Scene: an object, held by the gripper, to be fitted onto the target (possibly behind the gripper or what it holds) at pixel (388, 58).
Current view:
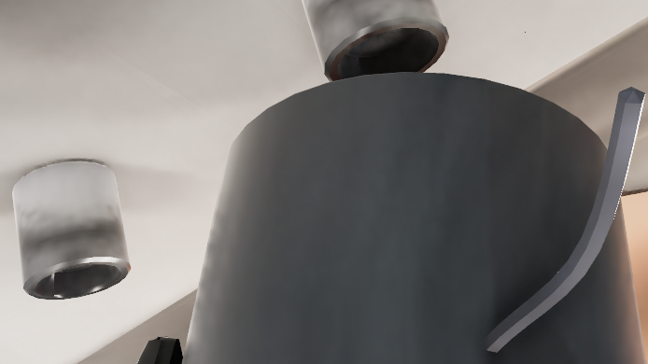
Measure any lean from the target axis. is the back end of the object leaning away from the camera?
no

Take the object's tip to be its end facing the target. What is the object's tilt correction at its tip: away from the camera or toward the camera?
The tip needs 13.0° toward the camera.

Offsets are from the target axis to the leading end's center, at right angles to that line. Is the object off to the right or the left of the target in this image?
The left

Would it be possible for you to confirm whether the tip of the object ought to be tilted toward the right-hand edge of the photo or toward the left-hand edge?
It ought to be tilted toward the left-hand edge.

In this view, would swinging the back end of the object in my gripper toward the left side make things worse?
Yes

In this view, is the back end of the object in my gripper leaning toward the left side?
Yes

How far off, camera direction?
7.1 mm too far from the camera.

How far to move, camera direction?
7.1 mm toward the camera.

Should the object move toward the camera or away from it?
toward
